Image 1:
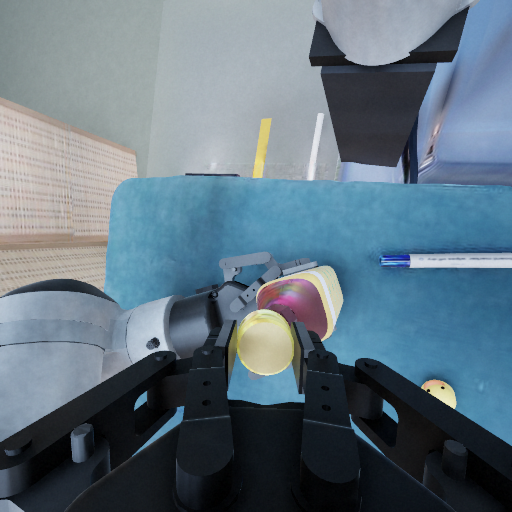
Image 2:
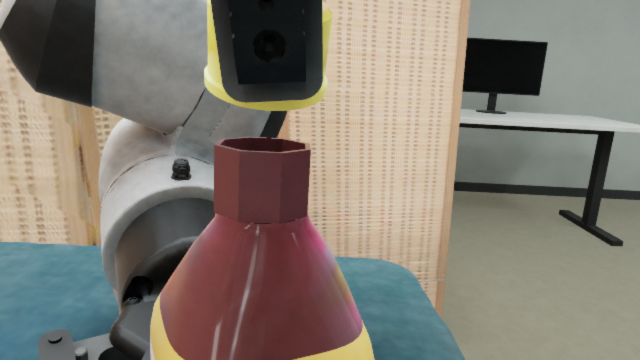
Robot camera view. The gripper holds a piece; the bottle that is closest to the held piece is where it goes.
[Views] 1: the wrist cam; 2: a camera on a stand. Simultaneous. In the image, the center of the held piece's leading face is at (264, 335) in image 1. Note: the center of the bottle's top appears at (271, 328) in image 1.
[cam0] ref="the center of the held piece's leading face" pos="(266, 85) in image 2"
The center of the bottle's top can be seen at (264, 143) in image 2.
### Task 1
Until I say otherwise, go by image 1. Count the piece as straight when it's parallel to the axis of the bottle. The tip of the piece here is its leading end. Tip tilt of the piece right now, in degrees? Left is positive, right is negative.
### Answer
+21°
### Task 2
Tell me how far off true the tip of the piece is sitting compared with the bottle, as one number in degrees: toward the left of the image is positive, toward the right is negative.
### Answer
21°
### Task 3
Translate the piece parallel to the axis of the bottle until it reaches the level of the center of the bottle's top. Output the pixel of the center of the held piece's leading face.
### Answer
(272, 328)
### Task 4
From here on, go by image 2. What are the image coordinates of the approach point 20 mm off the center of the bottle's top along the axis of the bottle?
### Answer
(266, 70)
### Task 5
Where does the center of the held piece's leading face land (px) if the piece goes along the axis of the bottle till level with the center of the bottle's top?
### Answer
(264, 144)
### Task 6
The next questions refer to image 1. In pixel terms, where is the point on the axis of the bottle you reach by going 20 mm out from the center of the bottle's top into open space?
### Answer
(260, 337)
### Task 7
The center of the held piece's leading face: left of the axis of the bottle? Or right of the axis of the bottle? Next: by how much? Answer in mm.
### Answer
1 mm right
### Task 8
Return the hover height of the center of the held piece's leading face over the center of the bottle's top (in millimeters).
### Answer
16
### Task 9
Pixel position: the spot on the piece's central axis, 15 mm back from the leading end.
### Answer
(264, 343)
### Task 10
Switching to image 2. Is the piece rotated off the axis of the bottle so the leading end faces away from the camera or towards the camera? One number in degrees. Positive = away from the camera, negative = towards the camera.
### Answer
21
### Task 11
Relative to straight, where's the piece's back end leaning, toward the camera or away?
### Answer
It's leaning toward the camera.
